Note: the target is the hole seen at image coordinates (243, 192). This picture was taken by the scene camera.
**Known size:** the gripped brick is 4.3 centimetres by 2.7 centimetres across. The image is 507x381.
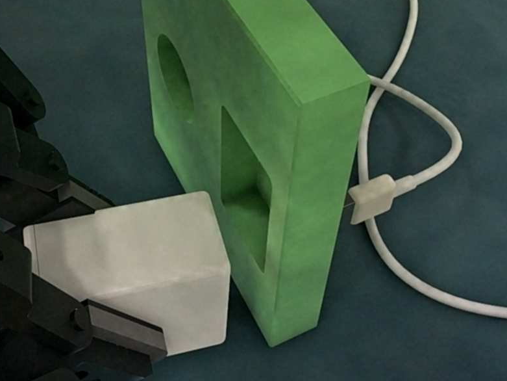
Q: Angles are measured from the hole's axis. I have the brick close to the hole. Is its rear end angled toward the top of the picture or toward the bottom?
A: Top

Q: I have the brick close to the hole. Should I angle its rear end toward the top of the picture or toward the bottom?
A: Bottom

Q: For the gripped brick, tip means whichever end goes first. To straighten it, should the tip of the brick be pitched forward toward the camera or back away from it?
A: The tip should be pitched back away from the camera.

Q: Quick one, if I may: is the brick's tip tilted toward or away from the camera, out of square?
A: Toward

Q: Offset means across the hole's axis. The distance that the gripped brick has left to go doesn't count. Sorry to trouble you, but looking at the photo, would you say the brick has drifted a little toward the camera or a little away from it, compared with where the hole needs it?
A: away

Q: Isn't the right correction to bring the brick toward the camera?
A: Yes

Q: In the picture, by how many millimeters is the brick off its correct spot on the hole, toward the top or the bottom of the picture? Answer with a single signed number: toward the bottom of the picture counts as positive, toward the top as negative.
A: +16.8 mm

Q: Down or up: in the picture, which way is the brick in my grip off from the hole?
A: down

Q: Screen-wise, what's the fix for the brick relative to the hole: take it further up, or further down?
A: Take it further up on the screen.
